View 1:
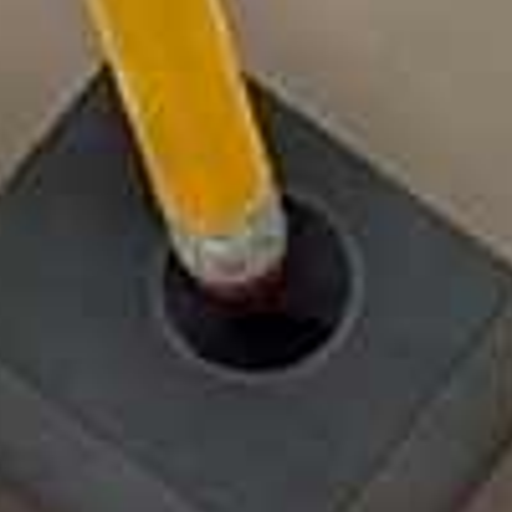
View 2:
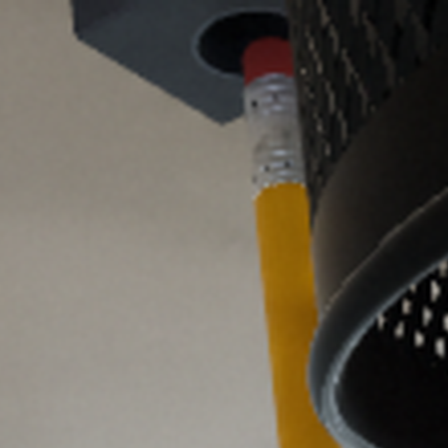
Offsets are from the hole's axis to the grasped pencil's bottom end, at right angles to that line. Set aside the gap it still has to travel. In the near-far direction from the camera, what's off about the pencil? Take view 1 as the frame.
It's too far from the camera.
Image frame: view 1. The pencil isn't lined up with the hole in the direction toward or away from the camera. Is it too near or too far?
Too far
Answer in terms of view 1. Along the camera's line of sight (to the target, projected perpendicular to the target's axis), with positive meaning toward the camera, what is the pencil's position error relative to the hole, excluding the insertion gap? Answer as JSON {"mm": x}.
{"mm": -1.9}
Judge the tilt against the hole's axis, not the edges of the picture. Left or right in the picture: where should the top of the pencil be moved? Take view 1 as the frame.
Right
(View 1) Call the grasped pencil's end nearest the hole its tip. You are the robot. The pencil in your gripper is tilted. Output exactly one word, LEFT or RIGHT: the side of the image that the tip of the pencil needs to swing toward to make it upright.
LEFT
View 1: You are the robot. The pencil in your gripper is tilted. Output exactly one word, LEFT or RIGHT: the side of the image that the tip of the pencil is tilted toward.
RIGHT
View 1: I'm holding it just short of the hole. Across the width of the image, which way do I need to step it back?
To the right.
